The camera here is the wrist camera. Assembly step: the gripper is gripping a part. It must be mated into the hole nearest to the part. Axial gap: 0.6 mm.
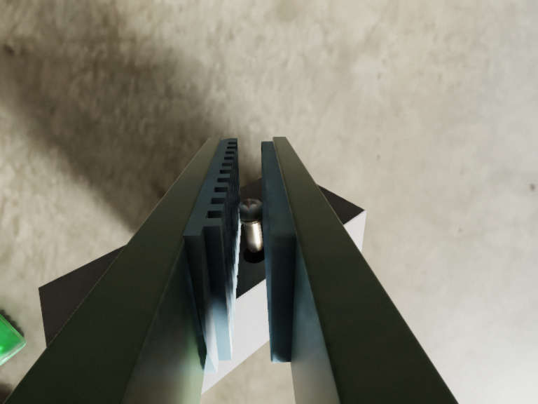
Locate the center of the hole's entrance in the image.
(255, 253)
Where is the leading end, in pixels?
(255, 247)
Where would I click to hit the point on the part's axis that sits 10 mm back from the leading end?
(251, 221)
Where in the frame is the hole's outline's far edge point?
(253, 245)
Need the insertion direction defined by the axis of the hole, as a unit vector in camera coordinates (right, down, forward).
[0.10, 0.79, 0.60]
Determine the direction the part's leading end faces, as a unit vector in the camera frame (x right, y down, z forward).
[0.09, 0.80, 0.59]
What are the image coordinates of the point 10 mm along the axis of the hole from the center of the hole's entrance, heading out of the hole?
(250, 228)
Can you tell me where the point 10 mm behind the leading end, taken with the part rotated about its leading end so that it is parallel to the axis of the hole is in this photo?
(251, 221)
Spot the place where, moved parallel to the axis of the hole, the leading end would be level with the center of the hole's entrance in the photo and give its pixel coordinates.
(256, 248)
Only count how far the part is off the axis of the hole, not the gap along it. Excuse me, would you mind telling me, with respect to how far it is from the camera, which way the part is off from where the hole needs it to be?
Too far from the camera
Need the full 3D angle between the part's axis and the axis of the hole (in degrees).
1 degree
